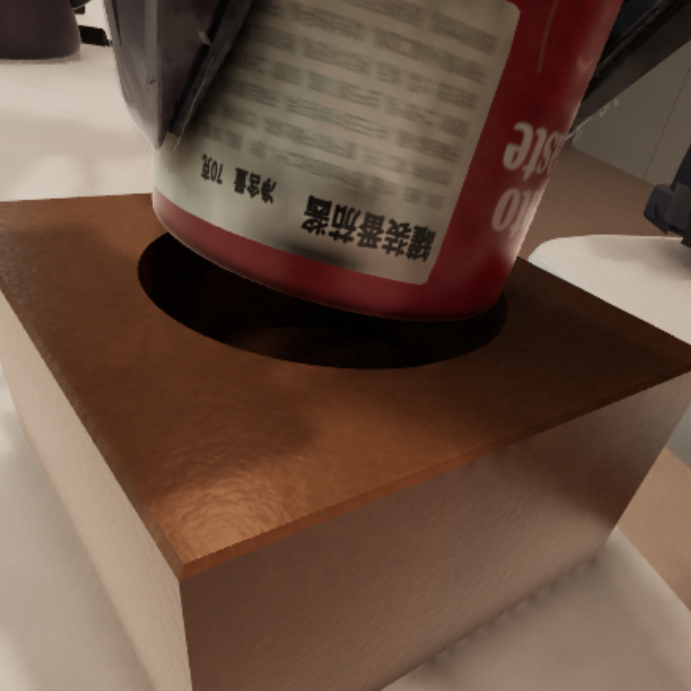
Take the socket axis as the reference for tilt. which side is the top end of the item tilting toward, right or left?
right

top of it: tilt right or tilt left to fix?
left

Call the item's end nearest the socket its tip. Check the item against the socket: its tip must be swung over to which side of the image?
Right

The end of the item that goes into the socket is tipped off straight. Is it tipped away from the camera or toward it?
toward

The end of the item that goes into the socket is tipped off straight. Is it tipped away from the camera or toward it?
toward
